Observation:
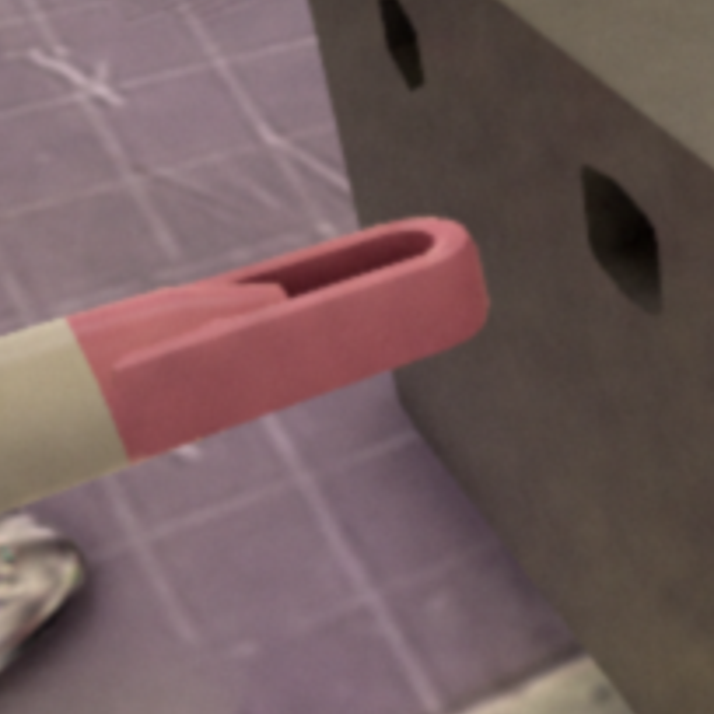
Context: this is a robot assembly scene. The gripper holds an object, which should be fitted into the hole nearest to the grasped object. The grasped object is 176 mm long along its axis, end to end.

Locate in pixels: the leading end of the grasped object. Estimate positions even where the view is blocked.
[477, 265]
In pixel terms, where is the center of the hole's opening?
[621, 241]
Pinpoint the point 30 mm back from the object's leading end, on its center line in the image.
[135, 379]
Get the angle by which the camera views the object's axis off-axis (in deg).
73°
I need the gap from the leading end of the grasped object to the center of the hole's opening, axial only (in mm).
14 mm
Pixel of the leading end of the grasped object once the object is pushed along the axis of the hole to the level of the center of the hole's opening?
[616, 219]
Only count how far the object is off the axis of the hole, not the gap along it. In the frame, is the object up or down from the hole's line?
It's up from the line in the frame.
